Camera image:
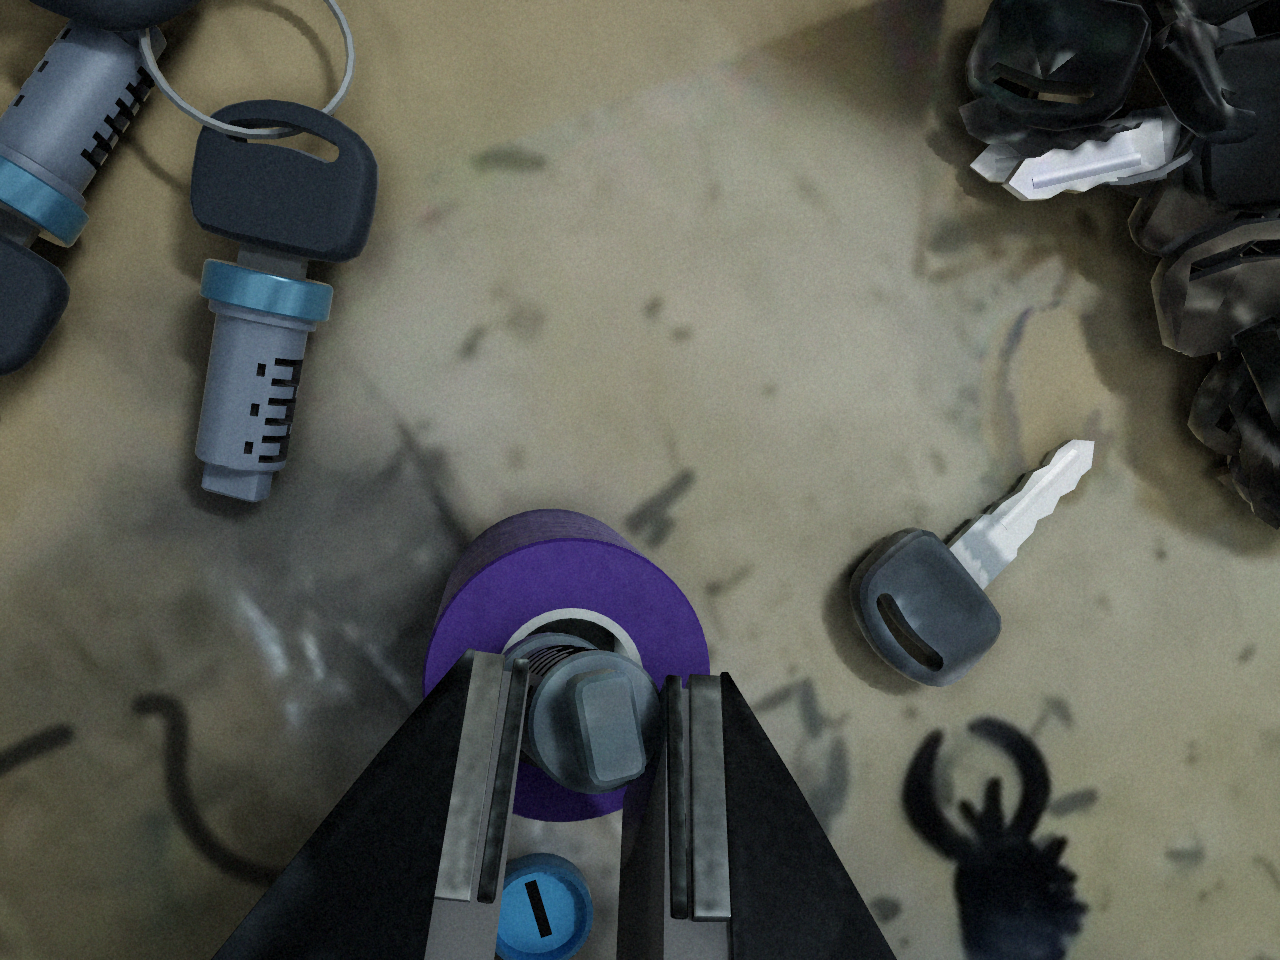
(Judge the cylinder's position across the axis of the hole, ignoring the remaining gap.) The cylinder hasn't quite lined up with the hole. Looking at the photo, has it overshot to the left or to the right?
It has overshot to the left.
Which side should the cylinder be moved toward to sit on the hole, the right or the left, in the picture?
right
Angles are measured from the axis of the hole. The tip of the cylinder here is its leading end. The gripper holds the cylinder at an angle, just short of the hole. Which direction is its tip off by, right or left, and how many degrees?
Left, 9 degrees
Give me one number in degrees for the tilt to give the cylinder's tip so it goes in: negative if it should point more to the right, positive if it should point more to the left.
-9°
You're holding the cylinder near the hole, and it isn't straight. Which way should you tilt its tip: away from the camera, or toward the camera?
toward
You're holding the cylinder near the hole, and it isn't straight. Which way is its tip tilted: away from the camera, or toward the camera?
away
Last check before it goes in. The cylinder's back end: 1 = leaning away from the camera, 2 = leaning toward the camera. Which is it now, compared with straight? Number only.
2
